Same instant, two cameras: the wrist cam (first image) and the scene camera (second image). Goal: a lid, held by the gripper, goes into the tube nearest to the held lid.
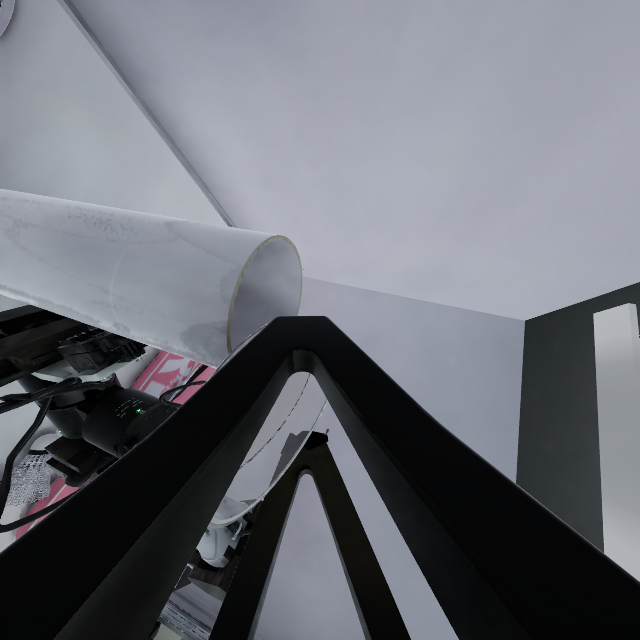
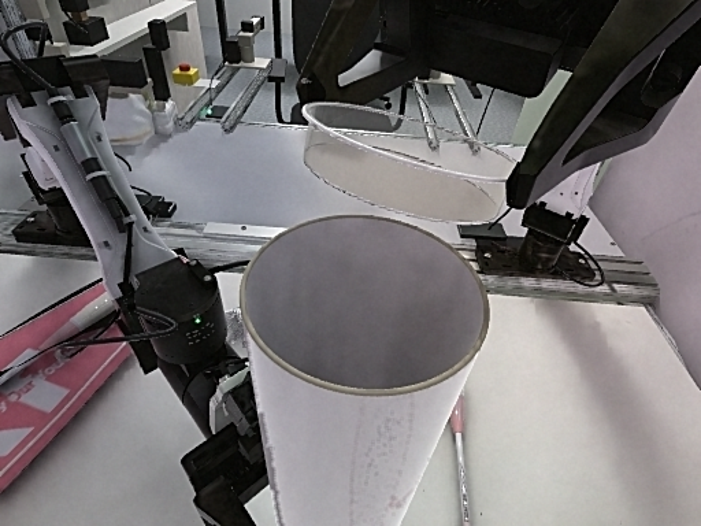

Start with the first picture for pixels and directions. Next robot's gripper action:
Tilt the lid's tail end 11° up in the image and 11° away from the camera, pivoting on its leading end. Shift the lid 33.3 mm up in the image and 11.6 mm away from the camera. Then push it straight in.
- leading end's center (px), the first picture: x=268, y=393
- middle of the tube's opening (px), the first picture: x=275, y=310
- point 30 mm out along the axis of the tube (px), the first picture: x=338, y=325
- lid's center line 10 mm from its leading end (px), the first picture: x=289, y=408
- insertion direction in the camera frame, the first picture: [-0.95, -0.24, 0.22]
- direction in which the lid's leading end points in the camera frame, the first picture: [-0.83, -0.36, 0.42]
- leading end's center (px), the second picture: x=400, y=178
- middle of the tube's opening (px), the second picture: x=365, y=284
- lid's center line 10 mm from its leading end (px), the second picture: x=411, y=146
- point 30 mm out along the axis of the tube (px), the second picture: x=378, y=184
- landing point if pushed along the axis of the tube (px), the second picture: x=394, y=214
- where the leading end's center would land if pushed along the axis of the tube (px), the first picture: x=237, y=383
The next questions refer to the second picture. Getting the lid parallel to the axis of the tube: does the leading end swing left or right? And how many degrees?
8° right
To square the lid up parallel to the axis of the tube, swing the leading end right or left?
right
